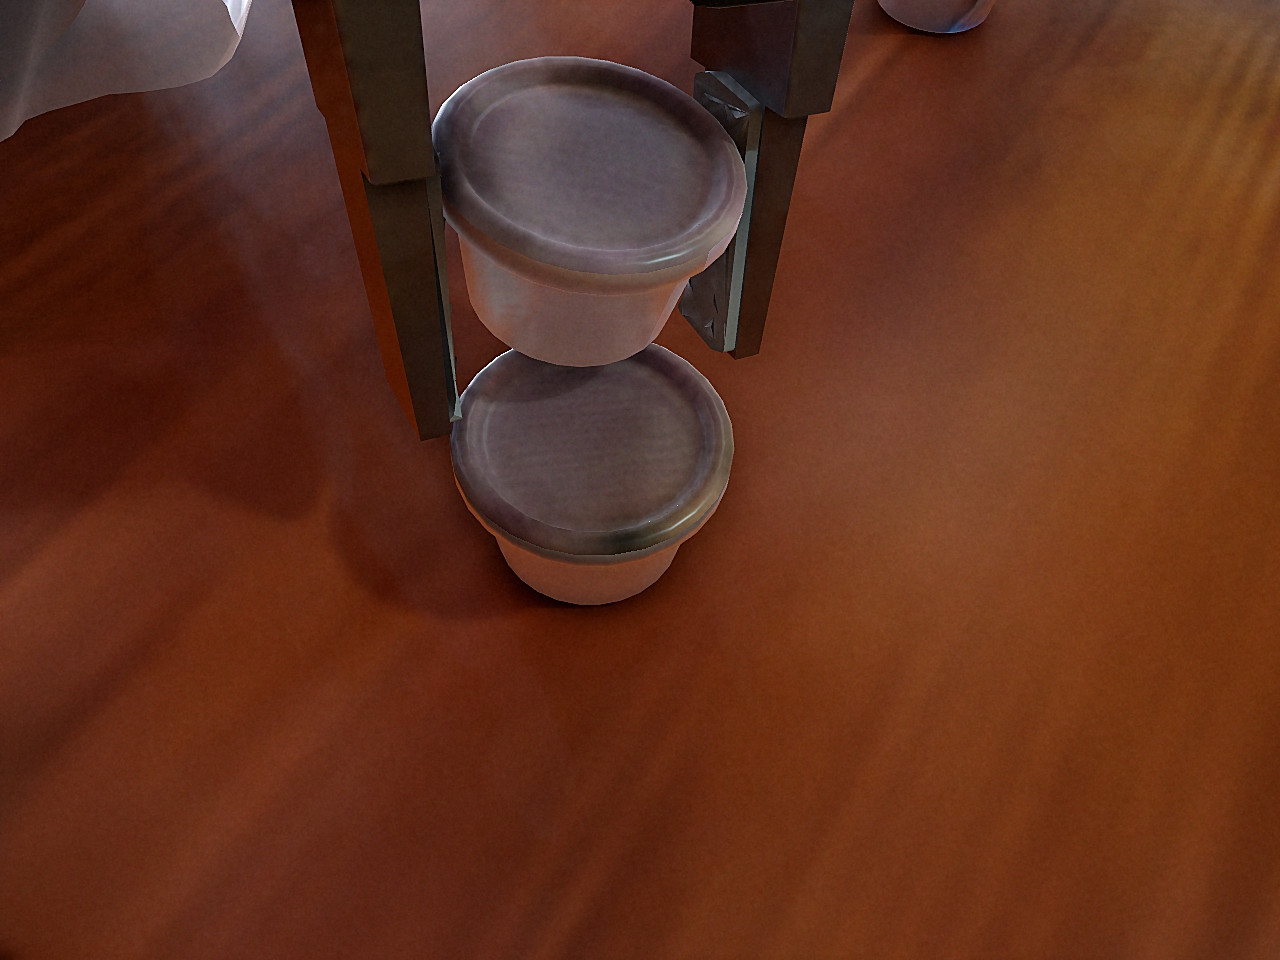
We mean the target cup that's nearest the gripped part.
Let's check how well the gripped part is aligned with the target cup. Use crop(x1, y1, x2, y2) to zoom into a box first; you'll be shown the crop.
crop(310, 0, 1010, 700)
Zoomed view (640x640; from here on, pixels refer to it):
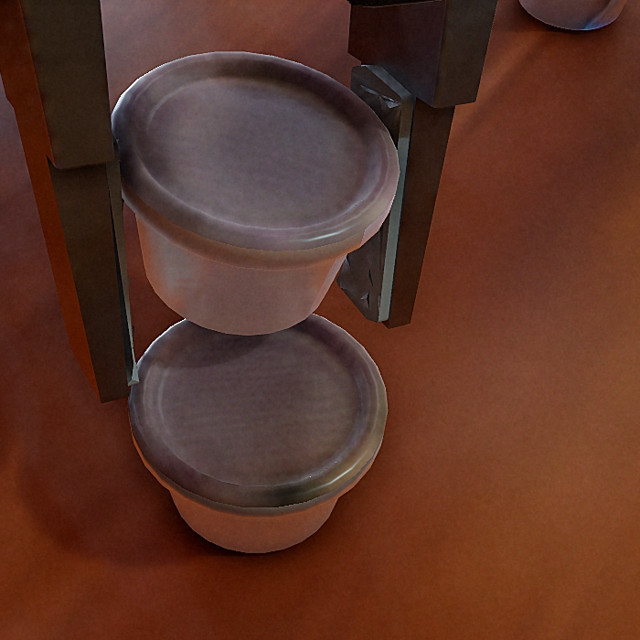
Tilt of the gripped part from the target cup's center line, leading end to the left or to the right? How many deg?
6.3° left
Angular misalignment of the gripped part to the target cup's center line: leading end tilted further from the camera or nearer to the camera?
further
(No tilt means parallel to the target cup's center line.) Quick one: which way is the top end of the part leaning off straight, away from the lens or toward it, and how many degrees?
Toward the lens, 2.0°
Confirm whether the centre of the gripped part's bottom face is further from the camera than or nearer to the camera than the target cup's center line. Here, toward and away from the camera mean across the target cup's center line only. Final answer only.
further
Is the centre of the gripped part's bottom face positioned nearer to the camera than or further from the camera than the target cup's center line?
further
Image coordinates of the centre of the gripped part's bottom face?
(237, 267)
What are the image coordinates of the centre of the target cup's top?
(258, 393)
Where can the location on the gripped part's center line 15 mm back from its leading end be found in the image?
(248, 197)
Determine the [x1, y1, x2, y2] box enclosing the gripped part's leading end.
[143, 201, 328, 339]
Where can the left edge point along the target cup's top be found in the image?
(126, 389)
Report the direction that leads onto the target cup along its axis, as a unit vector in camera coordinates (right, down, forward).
[-0.06, 0.58, 0.81]
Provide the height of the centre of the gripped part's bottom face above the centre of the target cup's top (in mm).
8.2
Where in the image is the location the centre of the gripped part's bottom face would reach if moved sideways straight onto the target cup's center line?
(260, 359)
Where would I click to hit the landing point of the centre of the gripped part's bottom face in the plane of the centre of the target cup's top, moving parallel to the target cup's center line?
(236, 302)
